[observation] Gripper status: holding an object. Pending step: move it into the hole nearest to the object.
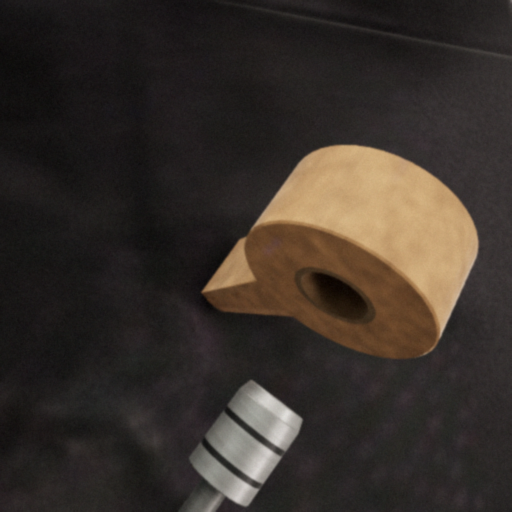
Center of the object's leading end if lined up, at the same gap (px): x=273, y=399
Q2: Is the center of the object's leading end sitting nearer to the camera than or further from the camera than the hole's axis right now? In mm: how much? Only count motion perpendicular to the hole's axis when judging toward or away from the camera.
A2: 2 mm nearer
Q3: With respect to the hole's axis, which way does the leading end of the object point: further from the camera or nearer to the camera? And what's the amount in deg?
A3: 14 degrees nearer
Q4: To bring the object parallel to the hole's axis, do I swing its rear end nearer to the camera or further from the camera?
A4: Nearer
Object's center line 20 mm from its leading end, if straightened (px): x=234, y=472
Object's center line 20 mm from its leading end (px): x=228, y=467
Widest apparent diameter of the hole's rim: 75 px
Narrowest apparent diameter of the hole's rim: 33 px
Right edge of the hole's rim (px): x=366, y=315
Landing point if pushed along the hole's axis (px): x=337, y=294
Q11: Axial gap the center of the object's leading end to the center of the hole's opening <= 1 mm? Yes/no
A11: No
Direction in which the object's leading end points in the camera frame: [0.60, -0.78, 0.18]
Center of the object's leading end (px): x=276, y=399
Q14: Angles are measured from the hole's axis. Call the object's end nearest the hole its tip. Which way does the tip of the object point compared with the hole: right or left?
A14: Right
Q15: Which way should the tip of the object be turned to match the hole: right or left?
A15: Left
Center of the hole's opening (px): x=333, y=296
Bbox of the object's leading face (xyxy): [249, 378, 304, 420]
